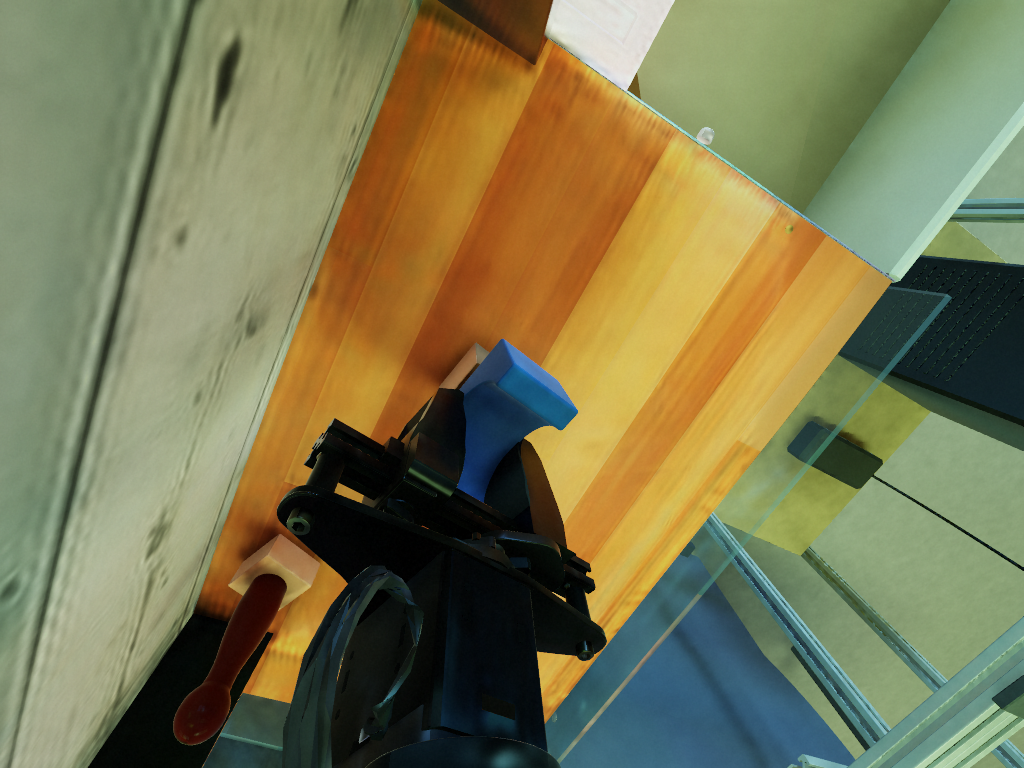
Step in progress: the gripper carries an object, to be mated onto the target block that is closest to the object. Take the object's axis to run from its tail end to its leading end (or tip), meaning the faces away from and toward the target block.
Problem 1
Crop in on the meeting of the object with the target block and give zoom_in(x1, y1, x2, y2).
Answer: zoom_in(360, 290, 590, 520)
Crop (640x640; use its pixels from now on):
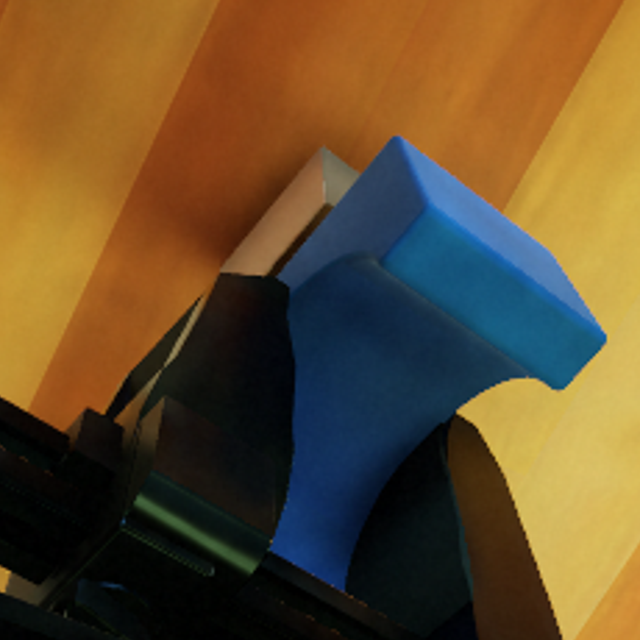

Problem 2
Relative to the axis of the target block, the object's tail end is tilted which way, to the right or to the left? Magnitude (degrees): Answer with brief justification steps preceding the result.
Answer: Leading end at [341, 351]
20 mm back along its center line: [359, 421]
If it were straight, that would be at [346, 419]
The difference has a component of 12.3 px to the right
At about 7.82 px/mm, that's 12.3 / 7.82 = 1.6 mm
Its tail end leans asin(1.6 / 20) = 5° that way, so its leading end points to the left
Answer: 5° right

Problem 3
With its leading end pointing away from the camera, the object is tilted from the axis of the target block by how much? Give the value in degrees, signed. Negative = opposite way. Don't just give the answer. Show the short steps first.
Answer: If it were straight, the object would be seen about 26° from end-on
It's seen about 28° from end-on
Its tail end leans 28 - 26 = 2° further from the camera, so its leading end points nearer to the camera
Answer: -2

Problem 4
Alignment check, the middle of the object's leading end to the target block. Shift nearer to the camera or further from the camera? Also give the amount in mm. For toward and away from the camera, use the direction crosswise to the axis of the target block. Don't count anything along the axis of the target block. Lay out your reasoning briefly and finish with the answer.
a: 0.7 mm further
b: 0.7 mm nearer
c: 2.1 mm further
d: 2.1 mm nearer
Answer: Leading end at [341, 351], target block at [339, 326]
Gap along the axis ≈ 13.0 mm
Pushed straight on, it lands at [338, 314]
Its miss has a component of 12.3 px nearer to the camera
Scale that way ≈ 5.94 px/mm
Offset = 12.3 / 5.94 = 2.1 mm
Answer: c
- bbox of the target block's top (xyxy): [203, 198, 473, 444]
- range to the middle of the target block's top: 18.7 cm
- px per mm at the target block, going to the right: 6.5
